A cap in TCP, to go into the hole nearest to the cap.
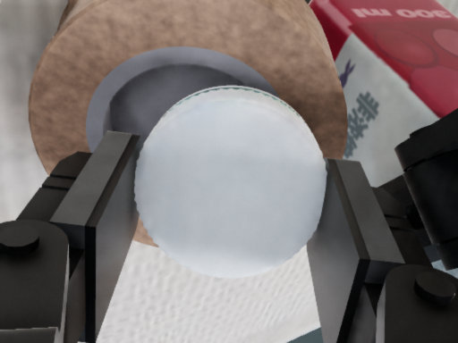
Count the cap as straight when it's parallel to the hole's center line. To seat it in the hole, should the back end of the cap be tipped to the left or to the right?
right

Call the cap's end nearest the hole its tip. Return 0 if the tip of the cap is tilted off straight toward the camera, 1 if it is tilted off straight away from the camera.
1

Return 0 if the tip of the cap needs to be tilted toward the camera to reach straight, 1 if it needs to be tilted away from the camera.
0
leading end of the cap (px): [231, 173]
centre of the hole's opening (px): [188, 141]
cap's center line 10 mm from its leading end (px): [231, 188]
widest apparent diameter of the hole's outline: 170 px
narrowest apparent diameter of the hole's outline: 141 px
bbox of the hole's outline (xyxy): [102, 64, 272, 205]
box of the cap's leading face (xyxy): [143, 85, 318, 253]
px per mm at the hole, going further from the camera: 3.5
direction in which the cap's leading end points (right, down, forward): [0.02, -0.30, 0.95]
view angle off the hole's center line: 34.2°
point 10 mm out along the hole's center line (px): [184, 166]
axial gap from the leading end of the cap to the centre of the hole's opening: 12.0 mm
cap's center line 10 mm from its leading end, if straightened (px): [230, 203]
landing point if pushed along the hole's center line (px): [232, 142]
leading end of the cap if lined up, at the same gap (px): [184, 172]
